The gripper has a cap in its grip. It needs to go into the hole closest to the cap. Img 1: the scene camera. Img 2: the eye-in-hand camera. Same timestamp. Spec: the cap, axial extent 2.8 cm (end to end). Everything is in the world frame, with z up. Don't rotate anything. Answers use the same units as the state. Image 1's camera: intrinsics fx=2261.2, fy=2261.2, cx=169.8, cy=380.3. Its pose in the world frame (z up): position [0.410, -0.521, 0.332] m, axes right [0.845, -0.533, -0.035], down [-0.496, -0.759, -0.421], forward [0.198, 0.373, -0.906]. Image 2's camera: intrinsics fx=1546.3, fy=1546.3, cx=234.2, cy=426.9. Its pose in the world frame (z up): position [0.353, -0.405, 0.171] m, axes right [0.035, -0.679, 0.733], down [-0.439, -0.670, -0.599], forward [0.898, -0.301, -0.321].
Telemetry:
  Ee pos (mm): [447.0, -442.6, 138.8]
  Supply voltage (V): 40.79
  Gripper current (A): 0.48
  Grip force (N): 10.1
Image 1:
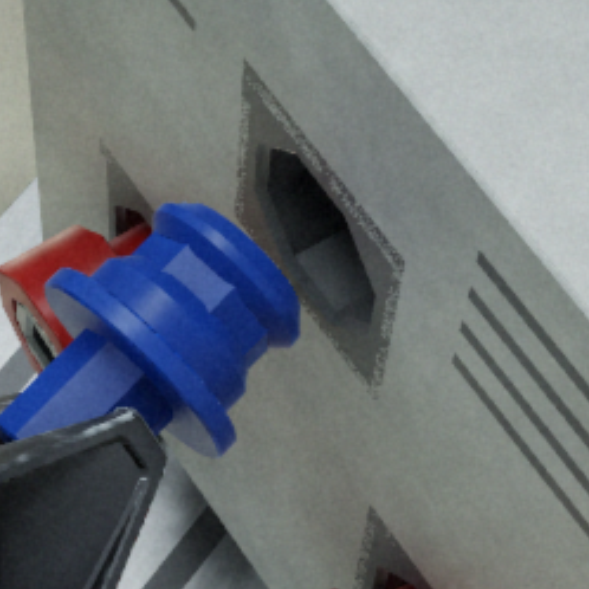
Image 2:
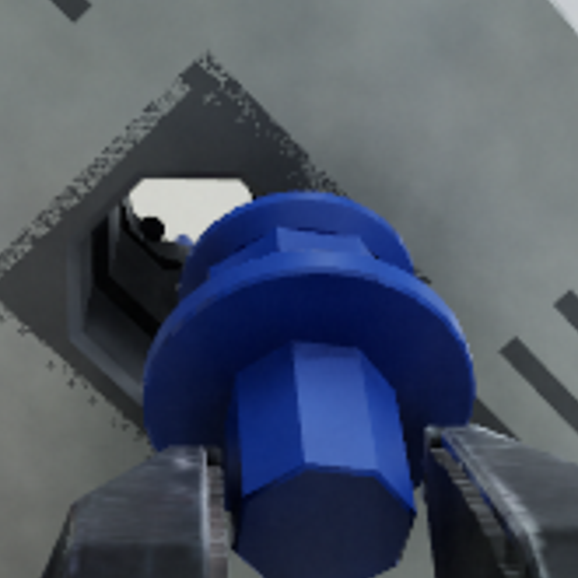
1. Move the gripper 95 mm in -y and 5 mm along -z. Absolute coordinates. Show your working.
Now at [447.0, -442.6, 138.8]
Move by [0.0, -95.0, -5.0]
x: 447.0 + 0.0 = 447.0
y: -442.6 - 95.0 = -537.6
z: 138.8 - 5.0 = 133.8
=> [447.0, -537.6, 133.8]
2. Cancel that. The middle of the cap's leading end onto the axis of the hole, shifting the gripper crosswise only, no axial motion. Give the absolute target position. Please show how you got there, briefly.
Now at [447.0, -442.6, 138.8]
Move by [-0.6, 2.3, -9.0]
x: 447.0 - 0.6 = 446.4
y: -442.6 + 2.3 = -440.3
z: 138.8 - 9.0 = 129.8
=> [446.4, -440.3, 129.8]
